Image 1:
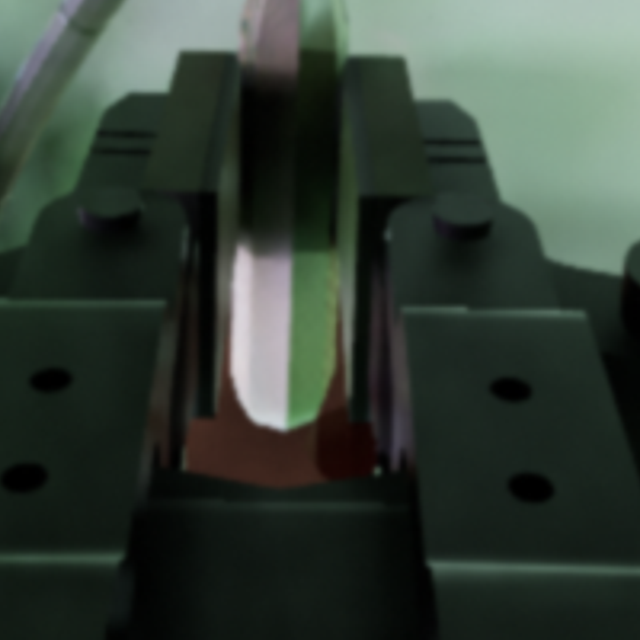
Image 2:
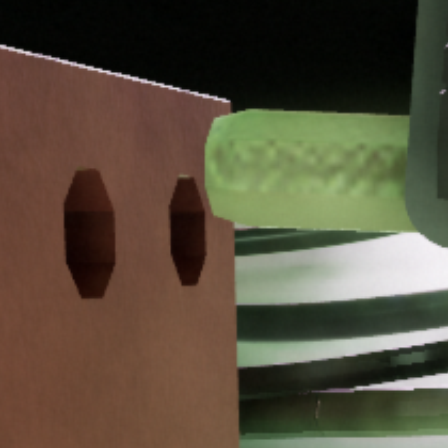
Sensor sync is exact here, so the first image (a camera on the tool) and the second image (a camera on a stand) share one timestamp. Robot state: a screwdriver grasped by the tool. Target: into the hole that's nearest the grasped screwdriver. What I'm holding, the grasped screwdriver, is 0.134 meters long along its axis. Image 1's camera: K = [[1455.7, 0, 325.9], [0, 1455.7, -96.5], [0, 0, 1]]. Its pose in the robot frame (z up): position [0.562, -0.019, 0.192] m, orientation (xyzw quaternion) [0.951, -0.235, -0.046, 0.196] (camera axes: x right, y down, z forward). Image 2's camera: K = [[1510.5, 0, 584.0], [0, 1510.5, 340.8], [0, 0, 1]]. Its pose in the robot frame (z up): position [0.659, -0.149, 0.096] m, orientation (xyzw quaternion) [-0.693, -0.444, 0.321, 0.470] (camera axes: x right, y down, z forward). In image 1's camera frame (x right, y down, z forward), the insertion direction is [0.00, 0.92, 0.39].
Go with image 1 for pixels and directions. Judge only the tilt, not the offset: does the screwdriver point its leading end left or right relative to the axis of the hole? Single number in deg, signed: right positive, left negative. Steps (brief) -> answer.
Leading end at (282, 398)
50 mm back along its center line: (290, 10)
If it were straight, that would be at (277, 17)
The difference has a component of 12.4 px right
At about 9.63 px/mm, that's 12.4 / 9.63 = 1.3 mm
Its back end leans asin(1.3 / 50) = 1° that way, so its leading end points left
=> -1
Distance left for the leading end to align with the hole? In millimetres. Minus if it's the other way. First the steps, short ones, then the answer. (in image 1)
Leading end at (282, 398), hole at (357, 444)
Gap along the axis ≈ 11.1 mm
Pushed straight in, it lands at (283, 470)
Its miss has a component of 74.3 px left
Scale that way ≈ 8.25 px/mm
Offset = 74.3 / 8.25 = 9.0 mm
=> -9.0
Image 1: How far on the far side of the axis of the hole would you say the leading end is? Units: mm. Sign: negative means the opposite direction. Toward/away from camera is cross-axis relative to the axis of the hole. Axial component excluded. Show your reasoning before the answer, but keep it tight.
Image 1: leading end at (282, 398), hole at (357, 444)
Image 2: leading end at (220, 168), hole at (90, 233)
Let g be the gap along the axis, d the offset away from image 1's camera, and s the offset to the right in image 1
s ≈ -9.0 mm
In image 1 it looks 4.8 mm out along the axis: 0.72 g + 0.69 d + 0.02 s = 4.8
In image 2 it looks -6.7 mm across the axis (down is positive): 0.96 d + 0.28 s = -6.7
Solving: g = 11.1 mm, d = -4.4 mm
=> -4.4
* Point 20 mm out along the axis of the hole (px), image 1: (359, 312)
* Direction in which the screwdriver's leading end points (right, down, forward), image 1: [-0.03, 0.93, 0.36]
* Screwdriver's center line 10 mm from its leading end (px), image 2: (313, 171)
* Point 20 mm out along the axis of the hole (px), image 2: (285, 232)
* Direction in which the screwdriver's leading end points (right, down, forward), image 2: [-1.00, -0.04, 0.09]
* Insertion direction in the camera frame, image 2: [-1.00, 0.00, 0.08]
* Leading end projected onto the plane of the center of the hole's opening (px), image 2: (117, 169)
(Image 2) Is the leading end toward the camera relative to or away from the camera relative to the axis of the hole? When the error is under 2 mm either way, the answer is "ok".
Away
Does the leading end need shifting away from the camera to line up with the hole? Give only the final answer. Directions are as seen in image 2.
No
